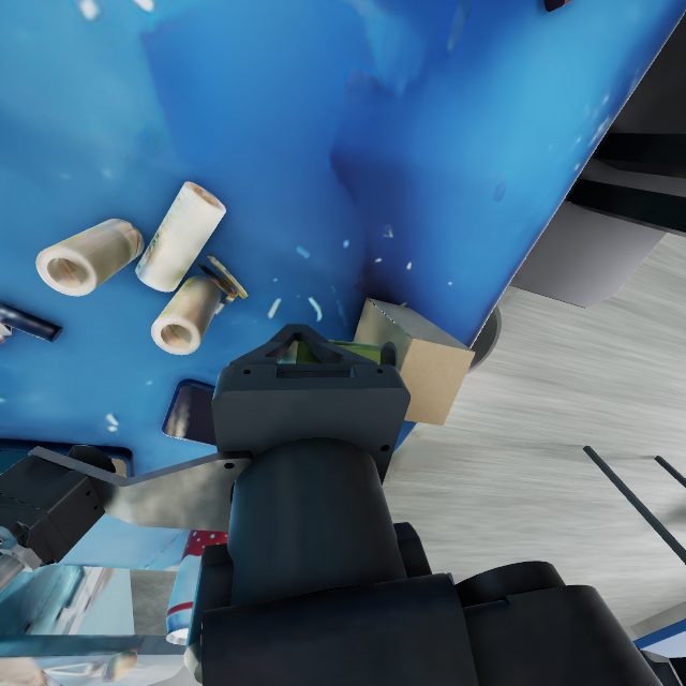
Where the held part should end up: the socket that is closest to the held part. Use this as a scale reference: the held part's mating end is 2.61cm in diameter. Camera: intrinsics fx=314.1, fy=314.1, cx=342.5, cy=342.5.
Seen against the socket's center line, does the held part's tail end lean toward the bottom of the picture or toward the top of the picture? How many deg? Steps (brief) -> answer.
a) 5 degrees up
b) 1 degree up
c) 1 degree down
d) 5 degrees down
Leading end at (376, 365)
50 mm back along its center line: (298, 357)
If it were straight, that would be at (299, 350)
The difference has a component of 7.1 px toward the bottom of the picture
At about 1.63 px/mm, that's 7.1 / 1.63 = 4.4 mm
Its tail end leans asin(4.4 / 50) = 5° that way, so its leading end points toward the top of the picture
Answer: d
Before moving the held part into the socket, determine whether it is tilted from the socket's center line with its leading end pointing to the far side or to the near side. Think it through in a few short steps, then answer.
If it were straight, the held part would be seen about 68° from end-on
It's seen about 80° from end-on
Its tail end leans 80 - 68 = 12° to the far side, so its leading end points to the near side
Answer: near side
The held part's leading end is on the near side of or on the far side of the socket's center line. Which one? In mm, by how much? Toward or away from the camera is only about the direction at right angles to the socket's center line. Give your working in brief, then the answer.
Leading end at (376, 365), socket at (385, 366)
Gap along the axis ≈ 3.1 mm
Pushed straight in, it lands at (380, 366)
Its miss has a component of 4.4 px to the far side
Scale that way ≈ 0.64 px/mm
Offset = 4.4 / 0.64 = 6.9 mm
Answer: far side, 6.9 mm
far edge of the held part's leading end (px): (373, 364)
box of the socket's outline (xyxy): [376, 345, 395, 388]
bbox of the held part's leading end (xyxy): [372, 345, 380, 385]
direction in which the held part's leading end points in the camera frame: [0.99, 0.10, 0.05]
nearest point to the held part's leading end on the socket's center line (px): (380, 365)
